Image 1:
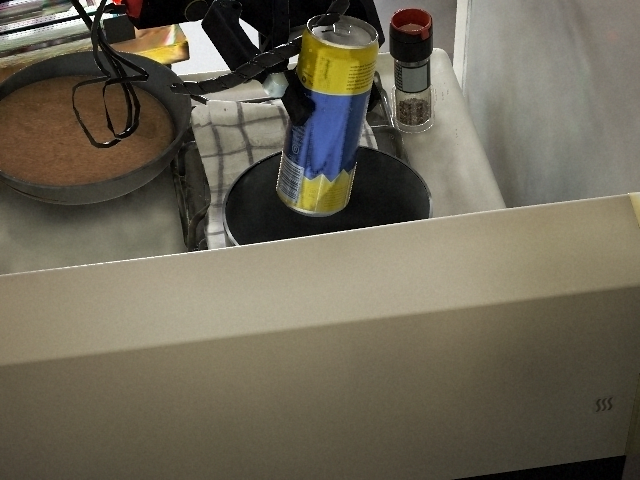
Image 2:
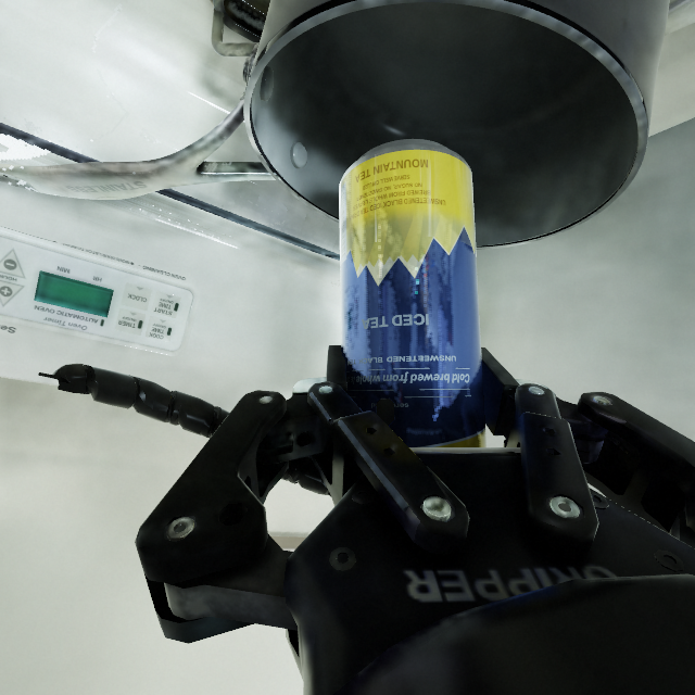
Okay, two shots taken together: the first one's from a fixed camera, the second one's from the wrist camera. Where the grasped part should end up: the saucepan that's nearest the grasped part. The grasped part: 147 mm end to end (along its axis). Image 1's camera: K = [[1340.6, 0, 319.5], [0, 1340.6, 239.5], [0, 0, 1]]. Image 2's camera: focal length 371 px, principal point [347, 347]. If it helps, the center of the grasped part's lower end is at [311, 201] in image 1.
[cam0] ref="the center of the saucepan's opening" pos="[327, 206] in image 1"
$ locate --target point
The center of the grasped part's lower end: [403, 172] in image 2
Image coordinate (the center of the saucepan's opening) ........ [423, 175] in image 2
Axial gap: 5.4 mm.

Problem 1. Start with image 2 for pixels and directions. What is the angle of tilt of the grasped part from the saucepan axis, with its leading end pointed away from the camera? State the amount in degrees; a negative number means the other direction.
1
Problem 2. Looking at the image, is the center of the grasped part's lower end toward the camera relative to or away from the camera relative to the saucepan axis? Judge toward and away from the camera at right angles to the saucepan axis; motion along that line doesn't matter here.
Toward
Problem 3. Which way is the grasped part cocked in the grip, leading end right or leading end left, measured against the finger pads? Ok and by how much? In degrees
Left, 1 degree
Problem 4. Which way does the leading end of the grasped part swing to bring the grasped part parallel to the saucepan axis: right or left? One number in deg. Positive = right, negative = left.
13
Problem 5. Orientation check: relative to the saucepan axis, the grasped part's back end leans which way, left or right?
Right
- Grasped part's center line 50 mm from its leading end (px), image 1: [321, 145]
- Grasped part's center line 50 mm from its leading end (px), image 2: [406, 282]
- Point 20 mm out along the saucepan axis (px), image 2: [415, 215]
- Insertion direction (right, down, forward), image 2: [0.22, -0.97, 0.09]
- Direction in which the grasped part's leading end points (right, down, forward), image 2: [-0.01, -0.99, 0.11]
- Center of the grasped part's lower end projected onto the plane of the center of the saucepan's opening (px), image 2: [405, 161]
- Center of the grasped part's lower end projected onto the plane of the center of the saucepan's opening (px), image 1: [311, 206]
